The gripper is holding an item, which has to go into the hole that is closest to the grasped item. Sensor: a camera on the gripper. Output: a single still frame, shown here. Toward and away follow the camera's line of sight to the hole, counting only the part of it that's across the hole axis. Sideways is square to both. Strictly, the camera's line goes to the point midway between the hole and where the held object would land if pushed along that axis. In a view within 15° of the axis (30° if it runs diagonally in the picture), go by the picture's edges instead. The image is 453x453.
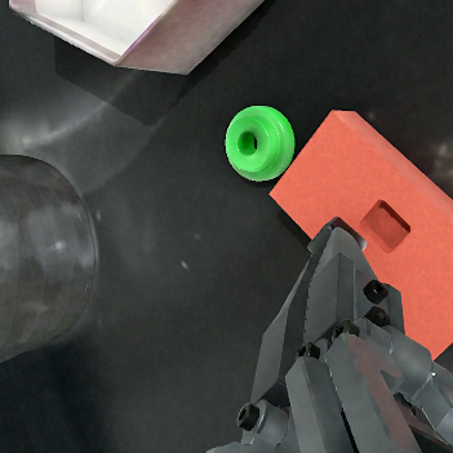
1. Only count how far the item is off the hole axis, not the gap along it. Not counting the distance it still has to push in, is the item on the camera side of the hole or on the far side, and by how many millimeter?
On the far side, 4.5 mm.

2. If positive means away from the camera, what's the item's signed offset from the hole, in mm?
+4.5 mm

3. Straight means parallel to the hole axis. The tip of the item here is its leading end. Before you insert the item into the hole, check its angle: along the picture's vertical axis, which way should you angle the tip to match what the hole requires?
Down
